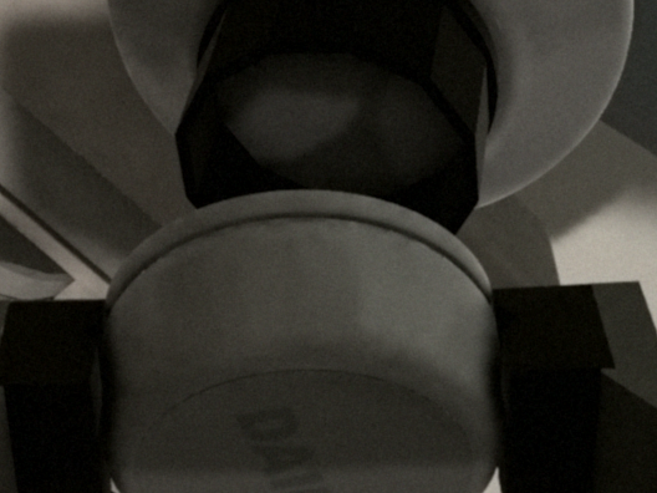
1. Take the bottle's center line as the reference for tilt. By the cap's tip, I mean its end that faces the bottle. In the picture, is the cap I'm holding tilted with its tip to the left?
Yes
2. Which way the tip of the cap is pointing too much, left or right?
It points too much to the left.
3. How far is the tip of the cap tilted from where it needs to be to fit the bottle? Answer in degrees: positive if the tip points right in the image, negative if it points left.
-12°
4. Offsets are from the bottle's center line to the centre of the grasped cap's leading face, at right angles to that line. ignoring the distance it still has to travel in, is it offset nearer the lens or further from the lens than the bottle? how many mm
further from the lens, 2.6 mm
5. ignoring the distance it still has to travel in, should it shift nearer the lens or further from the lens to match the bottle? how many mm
nearer the lens, 2.6 mm
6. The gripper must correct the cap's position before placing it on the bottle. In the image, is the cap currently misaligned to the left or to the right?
To the right
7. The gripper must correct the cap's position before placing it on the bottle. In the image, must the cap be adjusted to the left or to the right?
To the left
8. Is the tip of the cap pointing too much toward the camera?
Yes
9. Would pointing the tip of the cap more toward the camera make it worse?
Yes
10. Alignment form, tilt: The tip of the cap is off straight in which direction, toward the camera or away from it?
The tip is off straight by 6° toward the camera.
